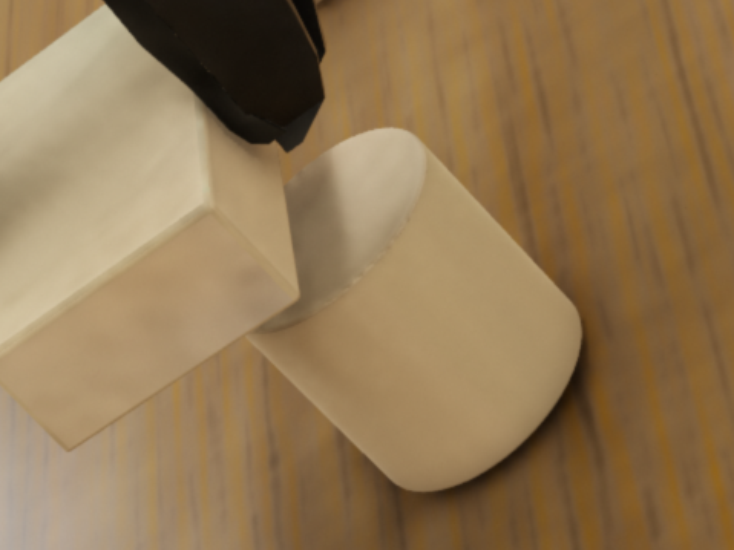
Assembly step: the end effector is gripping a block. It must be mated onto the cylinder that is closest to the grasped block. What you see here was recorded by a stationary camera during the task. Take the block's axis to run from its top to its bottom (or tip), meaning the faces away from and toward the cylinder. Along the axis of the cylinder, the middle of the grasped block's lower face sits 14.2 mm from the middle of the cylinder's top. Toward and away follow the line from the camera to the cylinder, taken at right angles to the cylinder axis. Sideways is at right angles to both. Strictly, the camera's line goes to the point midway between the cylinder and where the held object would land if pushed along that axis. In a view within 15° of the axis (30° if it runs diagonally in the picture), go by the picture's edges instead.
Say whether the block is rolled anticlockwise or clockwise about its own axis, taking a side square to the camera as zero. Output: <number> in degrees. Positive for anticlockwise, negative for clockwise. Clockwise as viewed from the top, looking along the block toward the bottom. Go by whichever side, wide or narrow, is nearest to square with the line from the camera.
-17

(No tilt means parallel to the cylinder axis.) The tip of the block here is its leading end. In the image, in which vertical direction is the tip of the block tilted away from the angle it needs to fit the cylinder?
Down

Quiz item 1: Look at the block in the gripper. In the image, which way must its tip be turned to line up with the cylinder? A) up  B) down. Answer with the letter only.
A

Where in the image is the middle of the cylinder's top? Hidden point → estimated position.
x=321, y=227

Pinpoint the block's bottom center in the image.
x=169, y=232

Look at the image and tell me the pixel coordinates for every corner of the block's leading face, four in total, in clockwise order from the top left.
x=58, y=177, x=261, y=29, x=302, y=298, x=66, y=460

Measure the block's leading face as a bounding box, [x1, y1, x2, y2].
[58, 29, 302, 460]

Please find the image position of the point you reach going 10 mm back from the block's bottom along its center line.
x=112, y=170

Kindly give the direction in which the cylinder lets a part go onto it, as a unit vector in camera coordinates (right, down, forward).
[0.65, 0.60, 0.46]

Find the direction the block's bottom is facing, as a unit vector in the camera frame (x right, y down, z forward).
[0.62, 0.64, 0.45]

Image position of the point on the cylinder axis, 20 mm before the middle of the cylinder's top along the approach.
x=205, y=110

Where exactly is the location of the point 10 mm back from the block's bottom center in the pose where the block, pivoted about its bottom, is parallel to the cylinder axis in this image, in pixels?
x=109, y=173

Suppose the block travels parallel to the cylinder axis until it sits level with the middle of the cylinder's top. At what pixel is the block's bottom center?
x=252, y=313
